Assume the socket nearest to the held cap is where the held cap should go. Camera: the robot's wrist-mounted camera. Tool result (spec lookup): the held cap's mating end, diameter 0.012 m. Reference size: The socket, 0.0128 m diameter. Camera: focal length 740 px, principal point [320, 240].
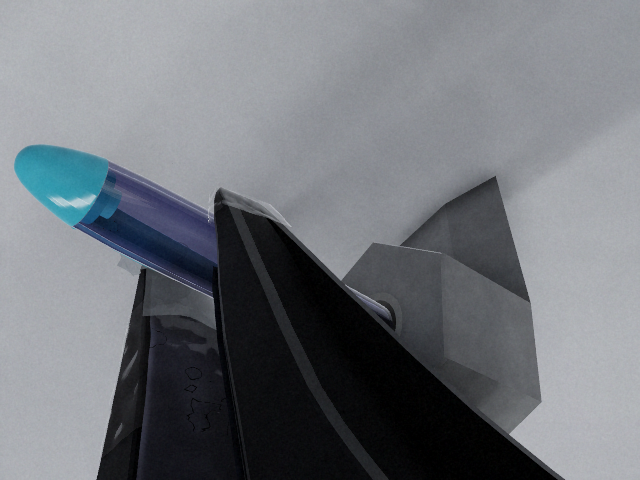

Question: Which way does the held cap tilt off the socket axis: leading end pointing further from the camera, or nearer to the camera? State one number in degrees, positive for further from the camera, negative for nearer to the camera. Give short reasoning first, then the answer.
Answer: If it were straight, the held cap would be seen about 51° from end-on
It's seen about 51° from end-on
Its tail end leans 51 - 51 = 0°
So: 0
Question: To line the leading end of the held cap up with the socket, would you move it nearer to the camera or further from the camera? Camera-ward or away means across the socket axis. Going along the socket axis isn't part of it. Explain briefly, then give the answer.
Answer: Leading end at [368, 335], socket at [371, 332]
Gap along the axis ≈ 3.3 mm
Pushed straight in, it lands at [381, 341]
Its miss has a component of 13.1 px nearer to the camera
Scale that way ≈ 3.46 px/mm
Offset = 13.1 / 3.46 = 3.8 mm
So: Further
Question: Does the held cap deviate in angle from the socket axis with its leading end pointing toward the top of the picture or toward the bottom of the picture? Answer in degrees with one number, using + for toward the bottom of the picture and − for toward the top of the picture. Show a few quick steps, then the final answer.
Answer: Leading end at [368, 335]
50 mm back along its center line: [127, 212]
If it were straight, that would be at [121, 223]
The difference has a component of 13.5 px toward the top of the picture
At about 6.95 px/mm, that's 13.5 / 6.95 = 1.9 mm
Its tail end leans asin(1.9 / 50) = 2° that way, so its leading end points toward the bottom of the picture
So: 2
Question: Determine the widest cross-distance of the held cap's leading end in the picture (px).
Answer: 66
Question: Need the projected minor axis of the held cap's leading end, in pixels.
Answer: 42
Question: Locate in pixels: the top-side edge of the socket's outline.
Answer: [385, 301]
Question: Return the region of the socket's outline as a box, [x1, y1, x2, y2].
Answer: [348, 300, 395, 365]
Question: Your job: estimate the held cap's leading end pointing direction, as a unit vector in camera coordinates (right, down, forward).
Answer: [0.73, 0.43, 0.54]
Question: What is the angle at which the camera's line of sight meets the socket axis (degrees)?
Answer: 51
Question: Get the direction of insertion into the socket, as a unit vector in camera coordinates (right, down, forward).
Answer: [0.75, 0.39, 0.53]
